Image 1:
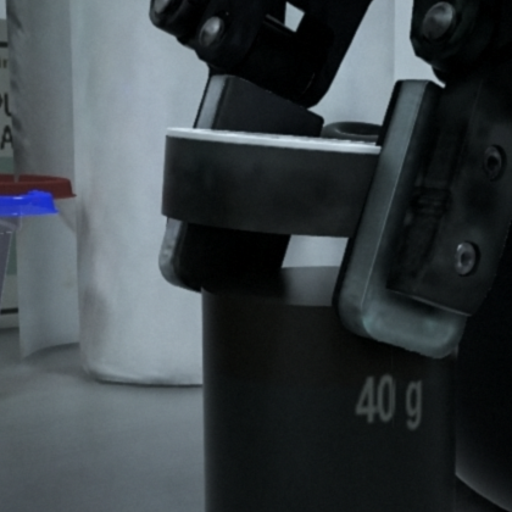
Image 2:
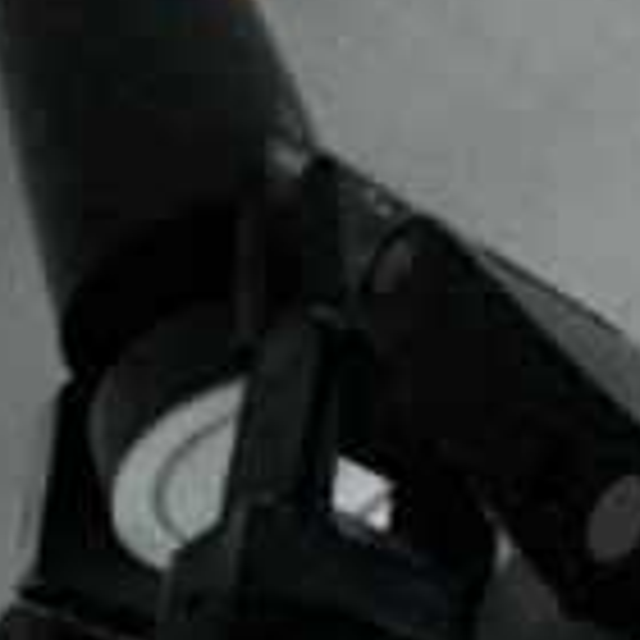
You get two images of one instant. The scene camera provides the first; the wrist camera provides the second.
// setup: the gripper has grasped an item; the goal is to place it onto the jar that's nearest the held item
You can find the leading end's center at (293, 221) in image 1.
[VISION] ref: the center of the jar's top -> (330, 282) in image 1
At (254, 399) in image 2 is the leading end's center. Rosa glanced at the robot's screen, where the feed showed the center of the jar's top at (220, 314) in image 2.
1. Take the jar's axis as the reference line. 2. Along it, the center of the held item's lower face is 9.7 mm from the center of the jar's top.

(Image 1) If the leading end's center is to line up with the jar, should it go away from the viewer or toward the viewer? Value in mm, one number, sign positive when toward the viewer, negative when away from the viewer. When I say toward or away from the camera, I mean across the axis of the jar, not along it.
-0.4
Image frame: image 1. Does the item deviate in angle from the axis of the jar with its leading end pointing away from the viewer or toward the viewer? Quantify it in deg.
0°
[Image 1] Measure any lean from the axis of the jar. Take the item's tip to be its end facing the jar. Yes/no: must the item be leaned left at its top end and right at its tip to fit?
yes
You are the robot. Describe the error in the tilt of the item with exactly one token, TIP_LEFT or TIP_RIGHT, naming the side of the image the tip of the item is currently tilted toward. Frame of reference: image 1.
TIP_LEFT
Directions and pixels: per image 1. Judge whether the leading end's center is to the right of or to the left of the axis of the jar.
Left
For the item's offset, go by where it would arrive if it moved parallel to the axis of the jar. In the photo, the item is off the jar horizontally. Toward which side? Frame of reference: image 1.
The left side
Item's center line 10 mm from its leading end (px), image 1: (297, 157)
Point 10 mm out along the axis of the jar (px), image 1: (330, 219)
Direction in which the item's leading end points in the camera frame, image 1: [-0.08, 0.99, 0.11]
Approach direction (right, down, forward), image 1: [-0.01, 0.99, 0.12]
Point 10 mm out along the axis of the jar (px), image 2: (241, 377)
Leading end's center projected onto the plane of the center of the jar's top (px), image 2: (233, 338)
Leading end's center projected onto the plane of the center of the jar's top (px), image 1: (293, 283)
